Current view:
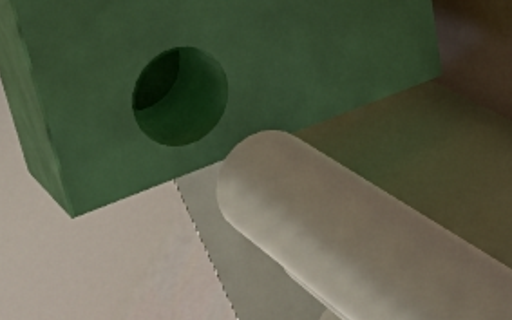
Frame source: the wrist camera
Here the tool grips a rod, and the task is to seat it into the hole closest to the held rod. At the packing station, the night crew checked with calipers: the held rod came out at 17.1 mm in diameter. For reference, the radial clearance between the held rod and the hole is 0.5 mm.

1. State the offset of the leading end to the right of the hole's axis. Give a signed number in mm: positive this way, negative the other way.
1
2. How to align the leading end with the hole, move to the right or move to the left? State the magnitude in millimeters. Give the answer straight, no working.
1 mm left
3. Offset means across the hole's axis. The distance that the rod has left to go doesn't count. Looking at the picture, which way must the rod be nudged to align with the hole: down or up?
Up
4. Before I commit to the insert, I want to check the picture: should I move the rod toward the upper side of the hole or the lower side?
Move it toward the upper side in the picture.
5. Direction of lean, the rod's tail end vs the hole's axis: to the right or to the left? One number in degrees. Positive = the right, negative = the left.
0
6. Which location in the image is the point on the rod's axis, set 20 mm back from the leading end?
(327, 225)
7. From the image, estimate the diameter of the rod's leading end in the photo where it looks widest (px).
110
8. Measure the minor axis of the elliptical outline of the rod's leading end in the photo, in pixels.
91
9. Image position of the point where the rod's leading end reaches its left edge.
(215, 191)
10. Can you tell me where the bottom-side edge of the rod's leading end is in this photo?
(266, 232)
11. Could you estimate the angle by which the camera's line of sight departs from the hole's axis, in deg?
28
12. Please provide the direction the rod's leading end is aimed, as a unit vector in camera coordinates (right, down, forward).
[-0.46, -0.29, 0.84]
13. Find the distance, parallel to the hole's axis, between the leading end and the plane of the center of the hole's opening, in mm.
32 mm
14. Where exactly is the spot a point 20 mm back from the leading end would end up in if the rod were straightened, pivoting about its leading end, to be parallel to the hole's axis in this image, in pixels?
(326, 226)
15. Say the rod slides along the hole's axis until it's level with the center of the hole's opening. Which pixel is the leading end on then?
(187, 124)
